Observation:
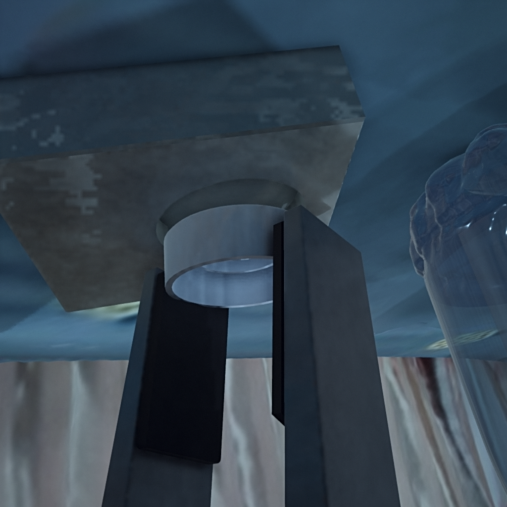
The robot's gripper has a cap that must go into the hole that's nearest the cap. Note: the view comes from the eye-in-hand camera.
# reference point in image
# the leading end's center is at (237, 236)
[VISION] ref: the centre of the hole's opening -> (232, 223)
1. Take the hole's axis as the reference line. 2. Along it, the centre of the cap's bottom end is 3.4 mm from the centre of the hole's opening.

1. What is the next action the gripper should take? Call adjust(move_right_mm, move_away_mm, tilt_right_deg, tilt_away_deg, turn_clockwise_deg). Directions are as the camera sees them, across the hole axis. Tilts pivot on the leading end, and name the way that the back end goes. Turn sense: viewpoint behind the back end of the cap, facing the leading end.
adjust(-0.5, -0.6, 6, -4, 0)
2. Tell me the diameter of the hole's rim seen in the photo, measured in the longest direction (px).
152
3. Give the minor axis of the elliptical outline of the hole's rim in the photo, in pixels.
77
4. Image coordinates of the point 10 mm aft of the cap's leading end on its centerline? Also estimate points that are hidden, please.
(240, 276)
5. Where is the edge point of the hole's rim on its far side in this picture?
(239, 256)
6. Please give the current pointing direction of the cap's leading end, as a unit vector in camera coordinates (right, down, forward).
[-0.09, -0.92, 0.38]
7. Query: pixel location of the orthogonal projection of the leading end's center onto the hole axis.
(234, 235)
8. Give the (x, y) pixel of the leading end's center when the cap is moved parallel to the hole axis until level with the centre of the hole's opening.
(234, 224)
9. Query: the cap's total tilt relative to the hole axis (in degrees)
7.5
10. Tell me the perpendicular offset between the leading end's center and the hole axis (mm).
0.8
